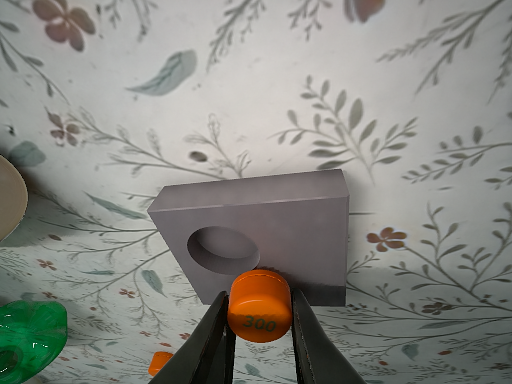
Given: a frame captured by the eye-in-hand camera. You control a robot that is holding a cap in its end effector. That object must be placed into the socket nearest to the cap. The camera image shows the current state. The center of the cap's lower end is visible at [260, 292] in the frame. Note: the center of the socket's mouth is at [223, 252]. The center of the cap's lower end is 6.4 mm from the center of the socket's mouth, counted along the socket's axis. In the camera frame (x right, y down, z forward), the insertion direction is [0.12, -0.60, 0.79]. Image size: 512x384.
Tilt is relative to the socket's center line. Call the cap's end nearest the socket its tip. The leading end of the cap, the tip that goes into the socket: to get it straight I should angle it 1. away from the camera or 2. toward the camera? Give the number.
2

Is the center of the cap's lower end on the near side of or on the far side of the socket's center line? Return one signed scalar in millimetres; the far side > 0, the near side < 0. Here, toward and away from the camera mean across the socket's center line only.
+17.7

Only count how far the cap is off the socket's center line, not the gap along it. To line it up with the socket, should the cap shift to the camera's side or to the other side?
the camera's side
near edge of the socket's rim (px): [225, 227]
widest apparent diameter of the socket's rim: 74 px
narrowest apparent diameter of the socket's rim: 46 px
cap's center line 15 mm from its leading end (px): [259, 318]
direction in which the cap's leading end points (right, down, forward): [0.03, -0.39, 0.92]
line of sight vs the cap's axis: 46 deg
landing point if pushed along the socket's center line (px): [261, 281]
